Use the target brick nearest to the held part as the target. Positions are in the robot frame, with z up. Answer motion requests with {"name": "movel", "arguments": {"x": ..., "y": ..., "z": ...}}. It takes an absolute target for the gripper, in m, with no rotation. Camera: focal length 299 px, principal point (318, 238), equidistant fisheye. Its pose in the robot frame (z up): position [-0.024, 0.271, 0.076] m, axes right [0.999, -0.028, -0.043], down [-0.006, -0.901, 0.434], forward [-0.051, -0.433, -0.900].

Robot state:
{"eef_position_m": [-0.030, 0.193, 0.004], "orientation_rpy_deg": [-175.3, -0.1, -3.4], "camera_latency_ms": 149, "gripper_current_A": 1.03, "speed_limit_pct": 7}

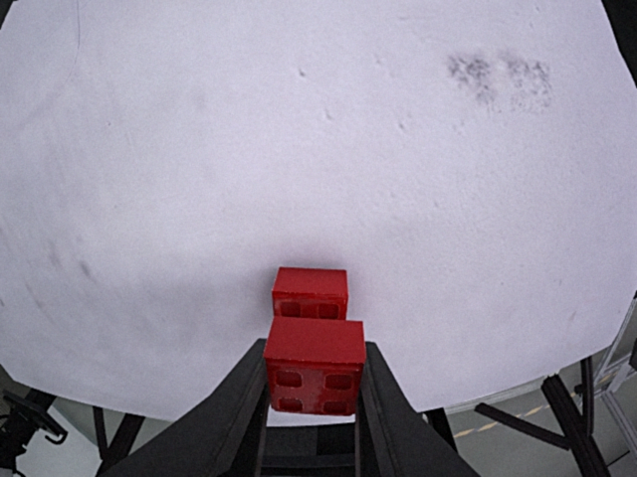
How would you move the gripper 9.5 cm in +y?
{"name": "movel", "arguments": {"x": -0.030, "y": 0.288, "z": 0.004}}
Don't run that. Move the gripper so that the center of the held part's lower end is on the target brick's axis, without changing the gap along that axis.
{"name": "movel", "arguments": {"x": -0.034, "y": 0.190, "z": 0.004}}
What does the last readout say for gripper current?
1.03 A
